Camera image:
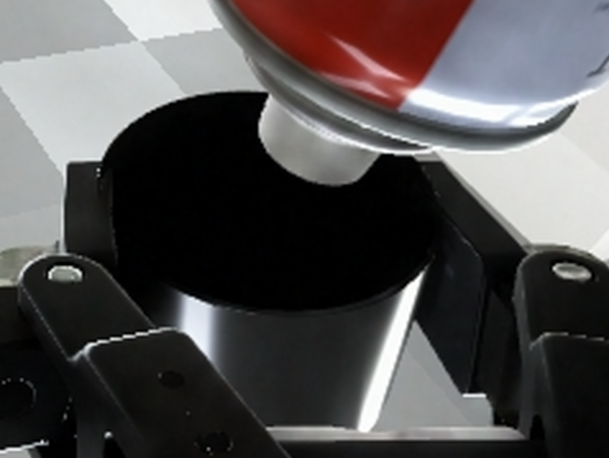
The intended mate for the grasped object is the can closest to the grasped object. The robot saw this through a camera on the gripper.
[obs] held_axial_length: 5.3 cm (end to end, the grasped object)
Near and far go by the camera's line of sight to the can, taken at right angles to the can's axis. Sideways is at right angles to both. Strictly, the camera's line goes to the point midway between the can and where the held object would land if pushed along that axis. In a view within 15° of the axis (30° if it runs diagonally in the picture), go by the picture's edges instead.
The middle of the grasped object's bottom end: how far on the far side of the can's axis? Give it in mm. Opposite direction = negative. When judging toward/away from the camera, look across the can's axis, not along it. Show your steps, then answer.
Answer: Leading end at (264, 187), can at (310, 147)
Gap along the axis ≈ 11.4 mm
Pushed straight on, it lands at (292, 134)
Its miss has a component of 3.7 px further from the camera
Scale that way ≈ 3.91 px/mm
Offset = 3.7 / 3.91 = 0.9 mm
Answer: 0.9

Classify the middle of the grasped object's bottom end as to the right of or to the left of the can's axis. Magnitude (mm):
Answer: Left, 3.2 mm

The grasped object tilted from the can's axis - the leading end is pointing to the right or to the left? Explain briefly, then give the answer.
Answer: Leading end at (264, 187)
30 mm back along its center line: (245, 315)
If it were straight, that would be at (201, 303)
The difference has a component of 44.0 px to the right
At about 5.87 px/mm, that's 44.0 / 5.87 = 7.5 mm
Its back end leans asin(7.5 / 30) = 14° that way, so its leading end points to the left
Answer: Left
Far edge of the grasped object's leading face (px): (311, 98)
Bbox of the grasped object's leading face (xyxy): [96, 89, 442, 315]
